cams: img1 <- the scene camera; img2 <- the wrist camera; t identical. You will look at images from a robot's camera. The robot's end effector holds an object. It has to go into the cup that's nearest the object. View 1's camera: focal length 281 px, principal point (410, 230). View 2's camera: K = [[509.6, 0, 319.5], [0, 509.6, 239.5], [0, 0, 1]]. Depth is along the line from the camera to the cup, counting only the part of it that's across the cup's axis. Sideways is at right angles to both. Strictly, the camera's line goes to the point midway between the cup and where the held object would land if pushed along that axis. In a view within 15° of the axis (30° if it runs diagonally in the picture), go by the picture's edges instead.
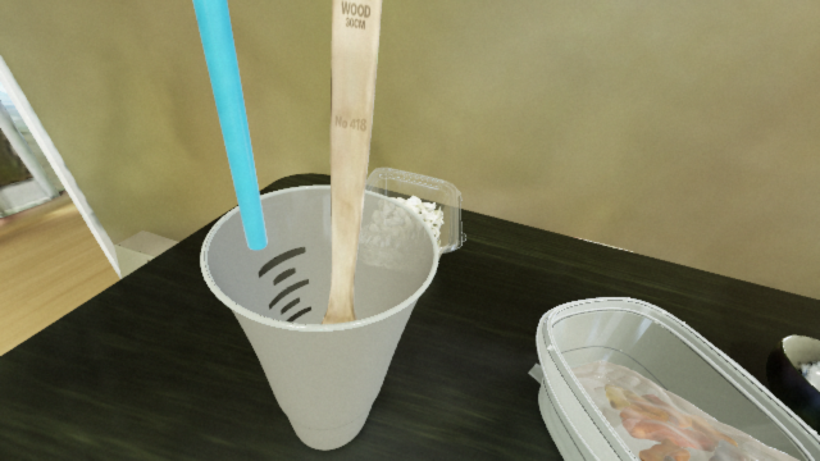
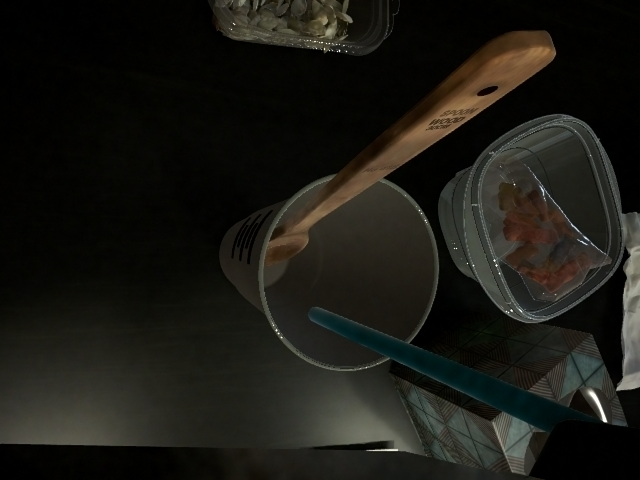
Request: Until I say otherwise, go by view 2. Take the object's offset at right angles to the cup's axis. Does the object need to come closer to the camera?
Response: No.

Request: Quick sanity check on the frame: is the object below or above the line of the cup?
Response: Below

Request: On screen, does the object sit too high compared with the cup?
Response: No

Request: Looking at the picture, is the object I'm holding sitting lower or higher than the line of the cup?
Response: lower
